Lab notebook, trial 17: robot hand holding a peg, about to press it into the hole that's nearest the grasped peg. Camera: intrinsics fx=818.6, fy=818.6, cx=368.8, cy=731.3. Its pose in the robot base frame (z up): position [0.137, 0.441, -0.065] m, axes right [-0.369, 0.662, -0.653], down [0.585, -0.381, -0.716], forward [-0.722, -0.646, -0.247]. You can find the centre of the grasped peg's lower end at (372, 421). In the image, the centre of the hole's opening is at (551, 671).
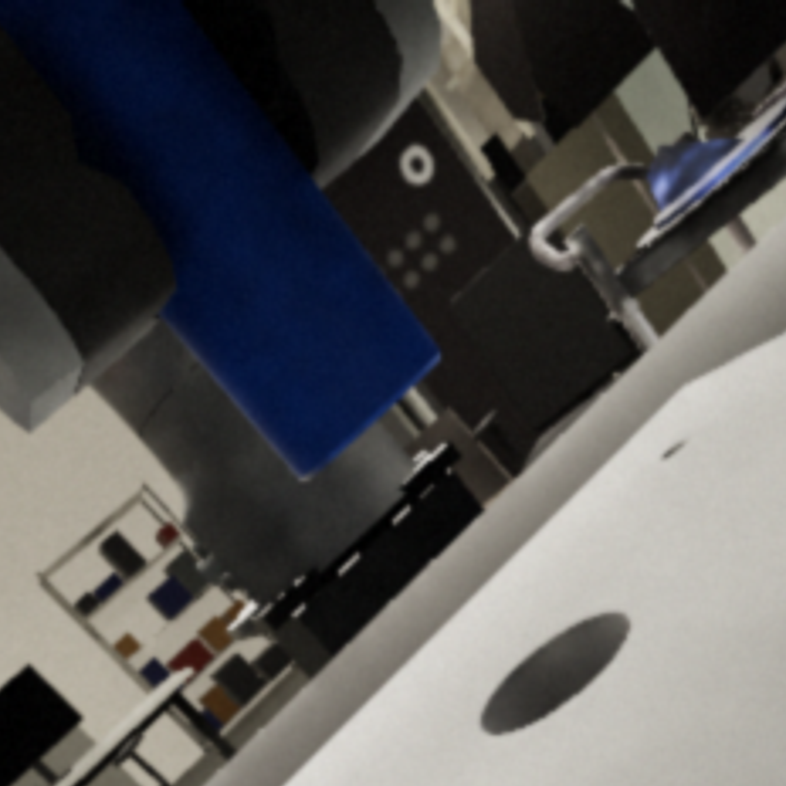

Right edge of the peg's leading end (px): (444, 355)
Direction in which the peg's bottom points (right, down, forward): [0.65, 0.70, 0.29]
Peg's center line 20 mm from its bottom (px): (212, 221)
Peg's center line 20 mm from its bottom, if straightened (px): (213, 224)
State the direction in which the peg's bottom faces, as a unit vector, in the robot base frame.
[-0.04, -0.02, -1.00]
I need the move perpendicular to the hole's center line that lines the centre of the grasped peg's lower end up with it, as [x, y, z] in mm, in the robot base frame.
[1.1, -1.3, 0.0]
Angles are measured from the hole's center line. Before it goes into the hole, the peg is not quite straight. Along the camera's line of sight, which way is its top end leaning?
Toward the camera
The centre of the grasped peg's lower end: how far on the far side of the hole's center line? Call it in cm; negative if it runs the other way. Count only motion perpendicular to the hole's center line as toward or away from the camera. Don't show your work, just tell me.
0.03
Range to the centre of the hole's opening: 8.2 cm
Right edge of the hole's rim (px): (624, 614)
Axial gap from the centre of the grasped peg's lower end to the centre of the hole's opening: 2.85 cm
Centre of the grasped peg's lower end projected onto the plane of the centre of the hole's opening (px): (564, 660)
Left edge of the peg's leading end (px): (303, 483)
